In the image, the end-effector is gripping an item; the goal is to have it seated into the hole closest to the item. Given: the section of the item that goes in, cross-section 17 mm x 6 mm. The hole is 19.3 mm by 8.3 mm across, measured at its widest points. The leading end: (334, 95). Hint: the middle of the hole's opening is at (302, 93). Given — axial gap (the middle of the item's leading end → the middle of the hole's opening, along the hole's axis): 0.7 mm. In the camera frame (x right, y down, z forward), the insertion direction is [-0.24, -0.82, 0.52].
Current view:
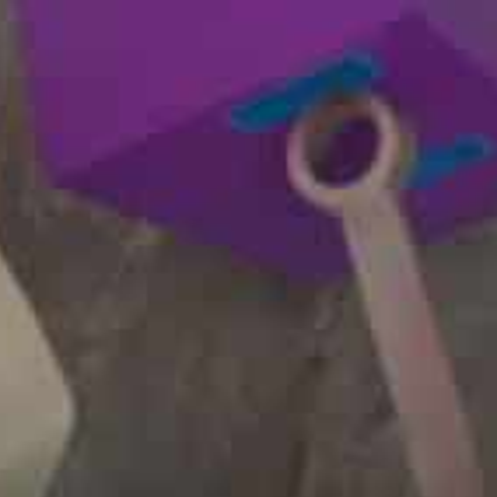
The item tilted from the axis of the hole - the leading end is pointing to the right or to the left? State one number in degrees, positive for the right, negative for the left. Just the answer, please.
-1
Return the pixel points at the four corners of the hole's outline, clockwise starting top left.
(226, 113), (351, 54), (378, 73), (257, 130)
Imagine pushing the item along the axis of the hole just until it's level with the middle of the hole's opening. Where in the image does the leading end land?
(332, 90)
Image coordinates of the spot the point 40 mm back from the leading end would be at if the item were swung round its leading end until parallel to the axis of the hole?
(418, 386)
